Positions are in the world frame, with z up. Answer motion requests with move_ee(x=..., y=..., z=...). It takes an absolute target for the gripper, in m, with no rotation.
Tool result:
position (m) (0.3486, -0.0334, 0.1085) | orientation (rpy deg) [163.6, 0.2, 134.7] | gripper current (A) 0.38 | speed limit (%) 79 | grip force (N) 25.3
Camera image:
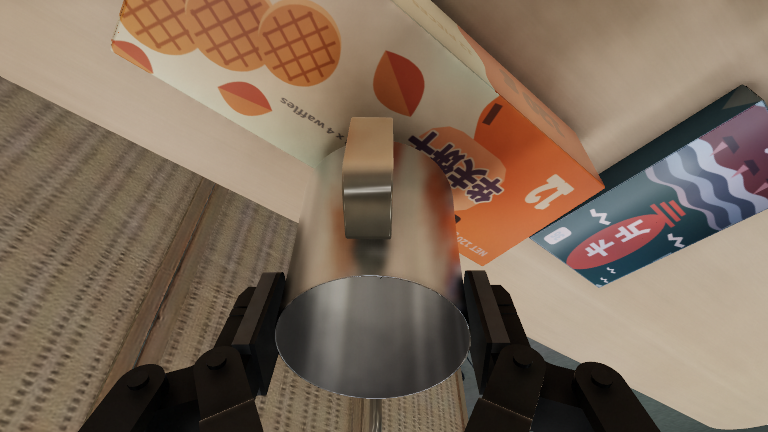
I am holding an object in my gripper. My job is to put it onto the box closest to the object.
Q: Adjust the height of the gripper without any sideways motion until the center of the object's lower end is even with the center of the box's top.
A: move_ee(x=0.3486, y=-0.0334, z=0.0901)
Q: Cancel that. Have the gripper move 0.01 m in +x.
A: move_ee(x=0.3586, y=-0.0334, z=0.1085)
